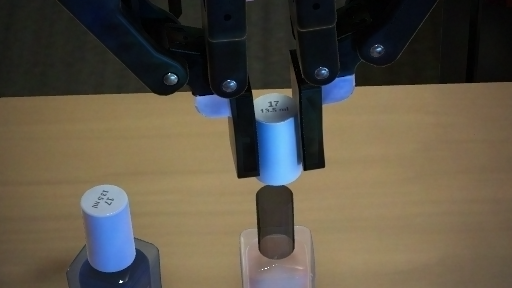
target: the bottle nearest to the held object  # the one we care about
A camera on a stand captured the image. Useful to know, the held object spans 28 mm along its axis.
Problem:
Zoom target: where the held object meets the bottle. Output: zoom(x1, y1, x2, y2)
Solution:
zoom(190, 80, 330, 220)
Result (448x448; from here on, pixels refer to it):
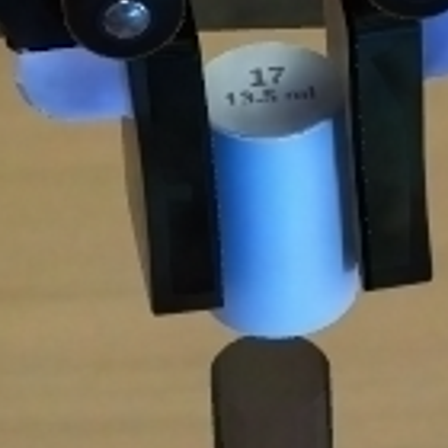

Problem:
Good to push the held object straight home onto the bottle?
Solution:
No. Shift the held object 1 mm to the left and 4 mm toward the viewer. Then push it straight on.

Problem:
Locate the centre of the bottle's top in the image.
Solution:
(270, 371)

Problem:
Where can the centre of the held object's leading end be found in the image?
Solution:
(278, 286)

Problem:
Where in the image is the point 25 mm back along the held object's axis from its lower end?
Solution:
(269, 107)

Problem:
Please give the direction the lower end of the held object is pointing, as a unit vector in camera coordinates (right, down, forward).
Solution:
[0.05, 0.76, 0.65]

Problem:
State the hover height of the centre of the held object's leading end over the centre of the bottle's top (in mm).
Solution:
9 mm

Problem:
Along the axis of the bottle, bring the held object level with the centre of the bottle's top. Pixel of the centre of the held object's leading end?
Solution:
(281, 346)

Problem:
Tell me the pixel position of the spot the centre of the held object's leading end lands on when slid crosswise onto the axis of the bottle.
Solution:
(267, 311)
